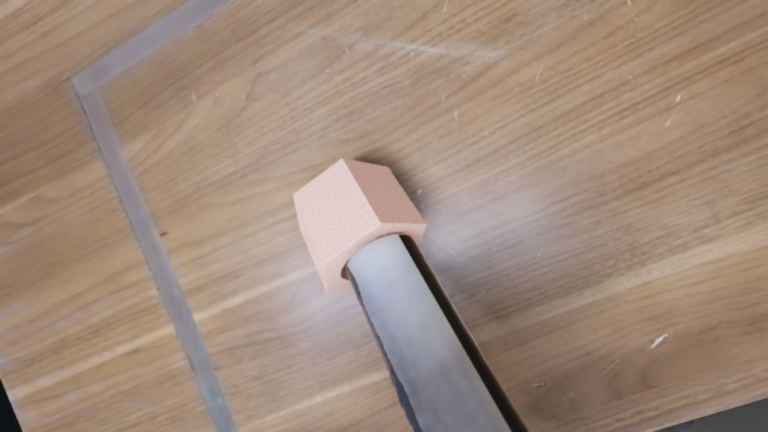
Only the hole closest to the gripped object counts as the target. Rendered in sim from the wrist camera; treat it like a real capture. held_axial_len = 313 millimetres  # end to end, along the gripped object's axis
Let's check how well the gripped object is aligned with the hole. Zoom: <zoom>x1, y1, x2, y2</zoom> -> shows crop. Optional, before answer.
<zoom>260, 162, 530, 432</zoom>
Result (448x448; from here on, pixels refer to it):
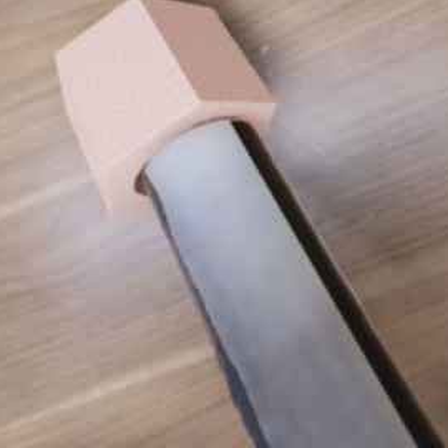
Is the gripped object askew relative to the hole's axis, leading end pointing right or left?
right
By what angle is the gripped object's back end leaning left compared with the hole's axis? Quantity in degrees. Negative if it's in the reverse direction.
2
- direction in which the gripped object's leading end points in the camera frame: [-0.42, -0.75, 0.51]
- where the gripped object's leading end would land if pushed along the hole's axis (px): [197, 150]
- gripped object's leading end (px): [199, 154]
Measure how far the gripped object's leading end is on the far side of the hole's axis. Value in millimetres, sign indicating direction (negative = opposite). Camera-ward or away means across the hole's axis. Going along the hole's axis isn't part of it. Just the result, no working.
-7.0
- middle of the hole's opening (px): [192, 162]
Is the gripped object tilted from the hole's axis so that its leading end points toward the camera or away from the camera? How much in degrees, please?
0°
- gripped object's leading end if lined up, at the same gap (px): [194, 165]
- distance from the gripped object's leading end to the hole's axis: 7.9 mm
